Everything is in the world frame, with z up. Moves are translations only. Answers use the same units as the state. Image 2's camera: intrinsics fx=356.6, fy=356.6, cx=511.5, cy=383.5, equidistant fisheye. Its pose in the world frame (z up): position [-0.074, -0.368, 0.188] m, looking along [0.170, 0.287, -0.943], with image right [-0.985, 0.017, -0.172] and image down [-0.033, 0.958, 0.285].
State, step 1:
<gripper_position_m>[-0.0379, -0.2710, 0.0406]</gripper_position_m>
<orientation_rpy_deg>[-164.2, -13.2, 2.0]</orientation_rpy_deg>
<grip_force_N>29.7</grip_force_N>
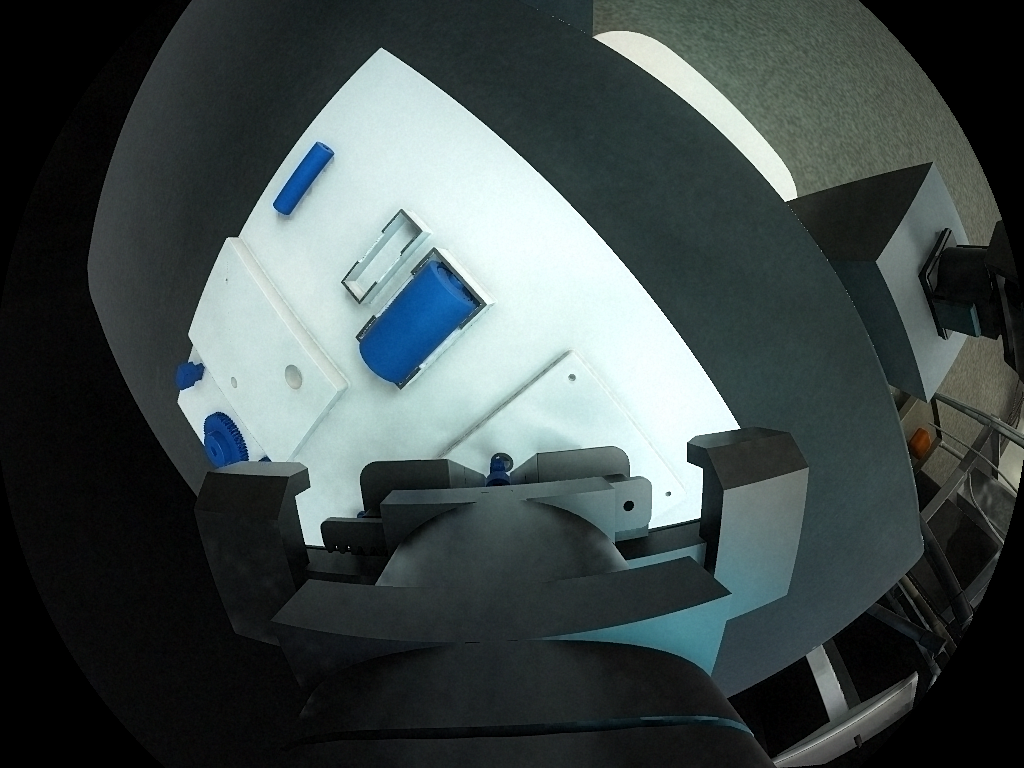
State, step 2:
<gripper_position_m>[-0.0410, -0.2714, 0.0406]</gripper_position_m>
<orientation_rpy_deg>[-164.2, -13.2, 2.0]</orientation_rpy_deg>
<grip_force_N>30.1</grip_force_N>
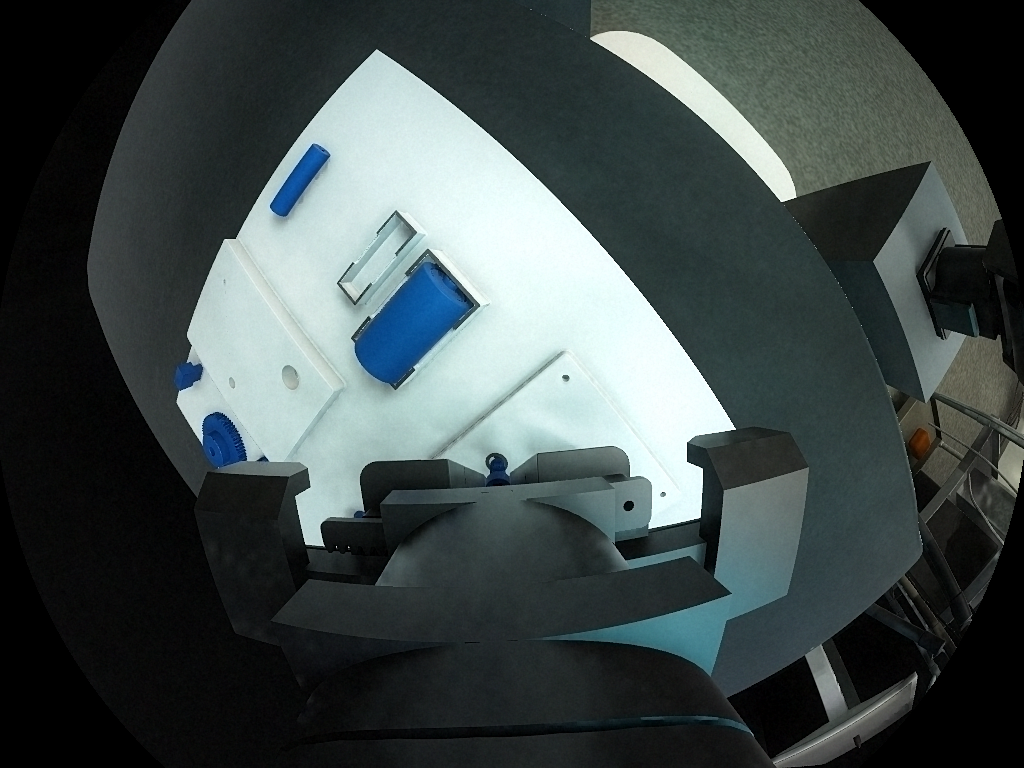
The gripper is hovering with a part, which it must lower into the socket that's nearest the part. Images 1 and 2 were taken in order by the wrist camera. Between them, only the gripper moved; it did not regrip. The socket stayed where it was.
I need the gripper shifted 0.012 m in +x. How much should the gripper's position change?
[0.0120, 0.0000, 0.0000]
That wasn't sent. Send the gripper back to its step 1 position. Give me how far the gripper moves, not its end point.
[0.0031, 0.0004, 0.0000]
